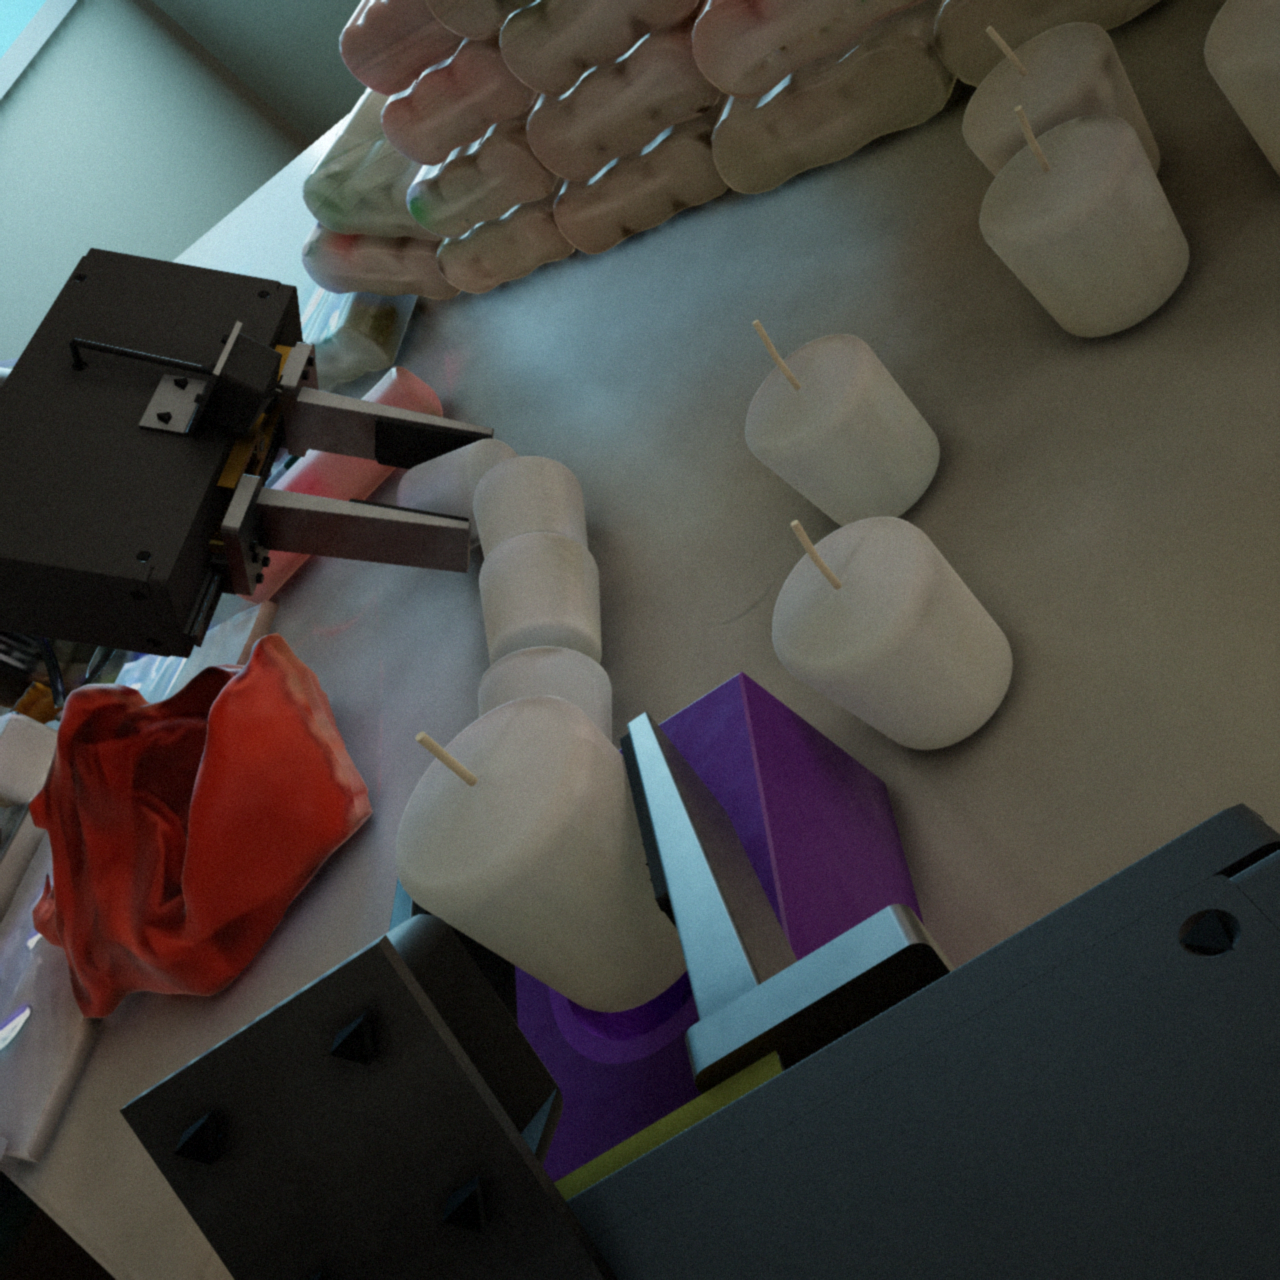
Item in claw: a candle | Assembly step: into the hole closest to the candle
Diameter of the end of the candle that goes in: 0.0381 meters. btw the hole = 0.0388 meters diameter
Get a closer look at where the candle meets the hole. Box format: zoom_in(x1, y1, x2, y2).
zoom_in(300, 570, 1010, 1280)
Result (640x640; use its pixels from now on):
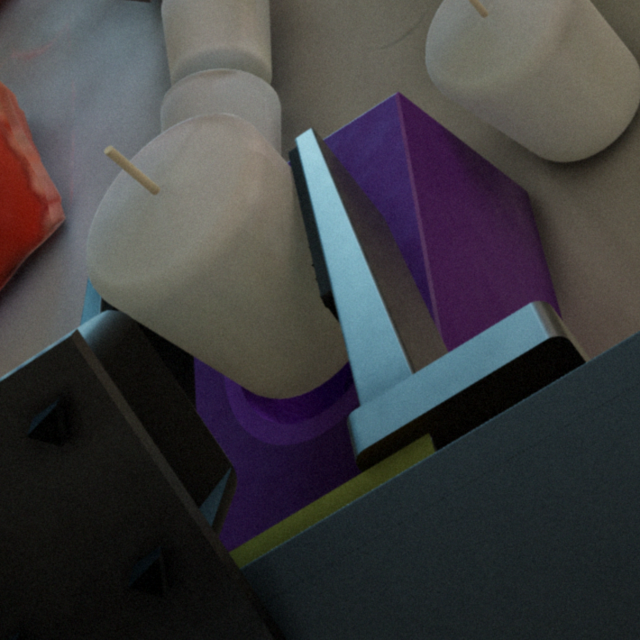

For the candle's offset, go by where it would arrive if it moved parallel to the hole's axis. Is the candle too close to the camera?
Yes.

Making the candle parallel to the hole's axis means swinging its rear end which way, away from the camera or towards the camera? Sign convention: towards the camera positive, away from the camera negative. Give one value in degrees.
-1

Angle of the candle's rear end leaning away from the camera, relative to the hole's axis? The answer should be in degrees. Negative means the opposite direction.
-1

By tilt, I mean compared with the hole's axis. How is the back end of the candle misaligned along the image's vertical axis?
Tilted up

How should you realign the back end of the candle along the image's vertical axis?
Tilt it down

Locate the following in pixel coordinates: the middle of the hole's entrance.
[306, 326]

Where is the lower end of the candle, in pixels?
[307, 318]

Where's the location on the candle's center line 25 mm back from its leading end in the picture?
[227, 250]

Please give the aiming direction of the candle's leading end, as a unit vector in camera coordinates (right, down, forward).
[0.58, 0.61, 0.54]

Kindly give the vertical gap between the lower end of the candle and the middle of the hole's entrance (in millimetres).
6

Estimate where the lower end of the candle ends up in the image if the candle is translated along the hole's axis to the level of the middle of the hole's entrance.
[328, 329]
